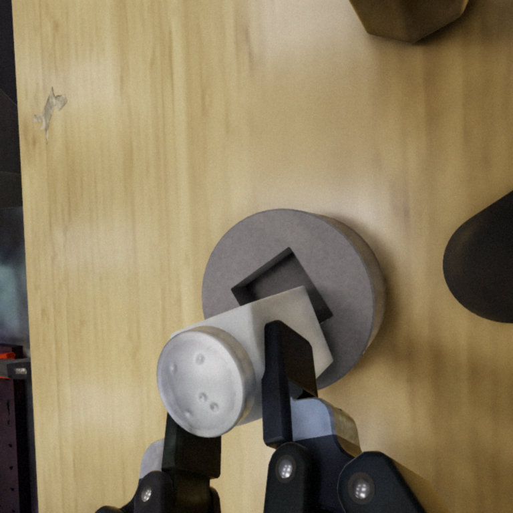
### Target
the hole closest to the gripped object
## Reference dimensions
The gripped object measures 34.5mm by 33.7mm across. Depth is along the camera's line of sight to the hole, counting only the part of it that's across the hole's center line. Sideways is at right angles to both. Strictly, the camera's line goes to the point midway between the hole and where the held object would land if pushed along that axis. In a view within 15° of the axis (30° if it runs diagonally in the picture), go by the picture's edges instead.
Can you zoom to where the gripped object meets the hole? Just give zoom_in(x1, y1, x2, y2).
zoom_in(170, 200, 420, 450)
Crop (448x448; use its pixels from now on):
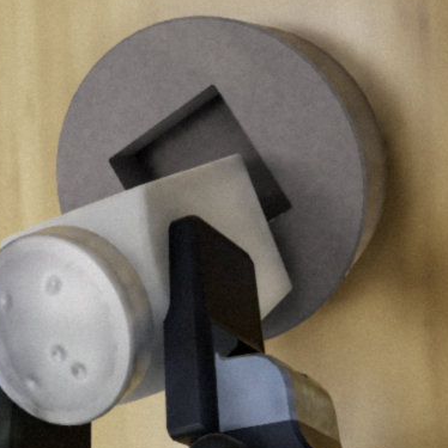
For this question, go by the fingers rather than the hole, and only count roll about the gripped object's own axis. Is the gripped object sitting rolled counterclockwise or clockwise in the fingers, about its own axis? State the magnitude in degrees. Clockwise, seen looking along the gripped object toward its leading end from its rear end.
Clockwise, 2°
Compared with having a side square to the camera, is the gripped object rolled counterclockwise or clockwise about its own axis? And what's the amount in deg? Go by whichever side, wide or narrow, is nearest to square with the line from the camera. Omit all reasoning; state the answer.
Clockwise, 10°
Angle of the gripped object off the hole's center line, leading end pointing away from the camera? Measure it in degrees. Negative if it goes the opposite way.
-1
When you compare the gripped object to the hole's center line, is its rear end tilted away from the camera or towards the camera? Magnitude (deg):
Away, 1°
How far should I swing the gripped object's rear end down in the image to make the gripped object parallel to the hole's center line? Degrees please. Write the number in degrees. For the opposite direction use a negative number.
0
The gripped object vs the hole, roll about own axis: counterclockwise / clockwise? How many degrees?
Clockwise, 12°
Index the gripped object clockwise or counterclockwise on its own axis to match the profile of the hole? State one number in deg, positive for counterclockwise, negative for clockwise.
+12
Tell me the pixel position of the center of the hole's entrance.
(194, 182)
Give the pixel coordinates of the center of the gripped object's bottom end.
(204, 240)
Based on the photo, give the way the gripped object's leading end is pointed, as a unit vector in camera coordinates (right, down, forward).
[0.45, -0.05, 0.89]
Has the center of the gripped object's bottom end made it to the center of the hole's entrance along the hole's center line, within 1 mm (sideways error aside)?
Yes
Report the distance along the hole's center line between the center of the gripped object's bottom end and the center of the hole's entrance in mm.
0.4 mm
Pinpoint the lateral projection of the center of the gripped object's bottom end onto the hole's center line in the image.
(194, 182)
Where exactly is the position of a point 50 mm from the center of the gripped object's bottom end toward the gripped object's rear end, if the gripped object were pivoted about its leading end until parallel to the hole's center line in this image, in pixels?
(103, 300)
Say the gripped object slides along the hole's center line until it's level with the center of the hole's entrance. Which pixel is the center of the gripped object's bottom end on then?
(205, 239)
